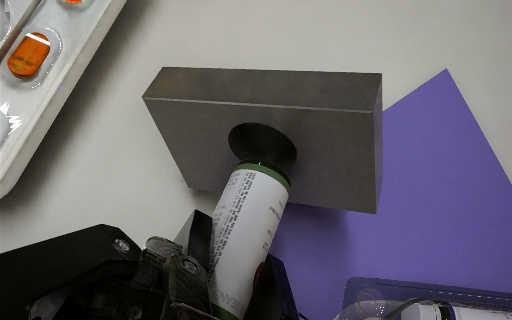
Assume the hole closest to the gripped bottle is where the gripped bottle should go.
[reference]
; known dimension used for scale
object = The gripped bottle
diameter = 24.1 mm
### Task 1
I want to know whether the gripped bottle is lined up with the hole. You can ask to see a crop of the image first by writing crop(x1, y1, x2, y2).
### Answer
crop(120, 10, 430, 320)
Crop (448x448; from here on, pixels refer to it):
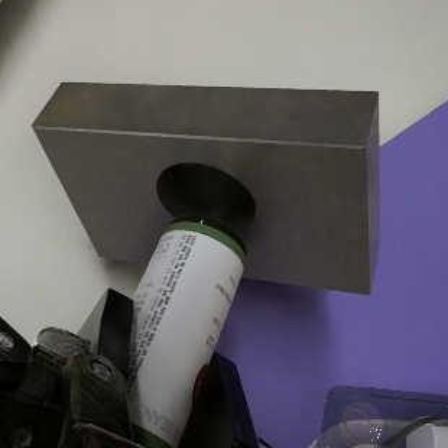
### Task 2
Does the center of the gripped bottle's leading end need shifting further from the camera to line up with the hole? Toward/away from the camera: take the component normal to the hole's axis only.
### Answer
no
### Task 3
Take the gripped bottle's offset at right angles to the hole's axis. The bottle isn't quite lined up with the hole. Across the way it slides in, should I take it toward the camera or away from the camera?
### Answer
toward
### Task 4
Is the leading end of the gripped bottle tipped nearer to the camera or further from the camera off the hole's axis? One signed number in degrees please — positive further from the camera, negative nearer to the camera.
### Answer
-5
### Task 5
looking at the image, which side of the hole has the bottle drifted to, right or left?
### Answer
right
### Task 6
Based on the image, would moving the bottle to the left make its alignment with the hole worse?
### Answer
No
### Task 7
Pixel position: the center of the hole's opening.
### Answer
[205, 200]
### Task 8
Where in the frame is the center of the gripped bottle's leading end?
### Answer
[209, 236]
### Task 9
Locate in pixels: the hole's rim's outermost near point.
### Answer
[217, 168]
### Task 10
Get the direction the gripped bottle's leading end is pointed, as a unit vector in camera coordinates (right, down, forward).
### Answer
[0.35, -0.79, 0.51]
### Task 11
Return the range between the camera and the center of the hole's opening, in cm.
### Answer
17.4 cm
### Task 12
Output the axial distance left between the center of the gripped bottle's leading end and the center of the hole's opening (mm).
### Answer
4 mm
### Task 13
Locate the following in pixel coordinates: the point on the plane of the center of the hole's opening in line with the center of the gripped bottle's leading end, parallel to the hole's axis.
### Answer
[214, 224]
